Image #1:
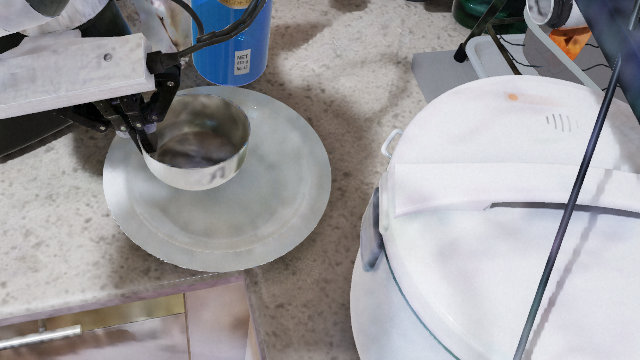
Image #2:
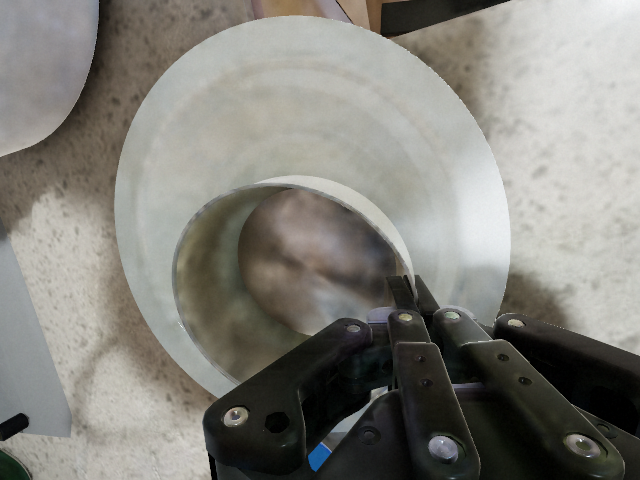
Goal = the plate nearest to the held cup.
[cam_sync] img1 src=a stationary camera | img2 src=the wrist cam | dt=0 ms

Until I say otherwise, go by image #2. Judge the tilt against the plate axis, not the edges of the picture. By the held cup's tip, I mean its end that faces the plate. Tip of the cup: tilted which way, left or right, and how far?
3° to the left
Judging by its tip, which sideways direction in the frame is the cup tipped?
Left
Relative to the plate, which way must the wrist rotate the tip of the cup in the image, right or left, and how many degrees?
Right, 3 degrees
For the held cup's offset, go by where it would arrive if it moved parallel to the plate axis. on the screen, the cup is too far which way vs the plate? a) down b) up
a
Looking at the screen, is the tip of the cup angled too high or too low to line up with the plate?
Too high
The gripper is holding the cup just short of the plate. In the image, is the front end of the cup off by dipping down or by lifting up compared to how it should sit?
up
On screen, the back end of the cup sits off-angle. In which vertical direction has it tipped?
Down
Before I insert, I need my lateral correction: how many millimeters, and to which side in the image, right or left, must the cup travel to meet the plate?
23.5 mm, left
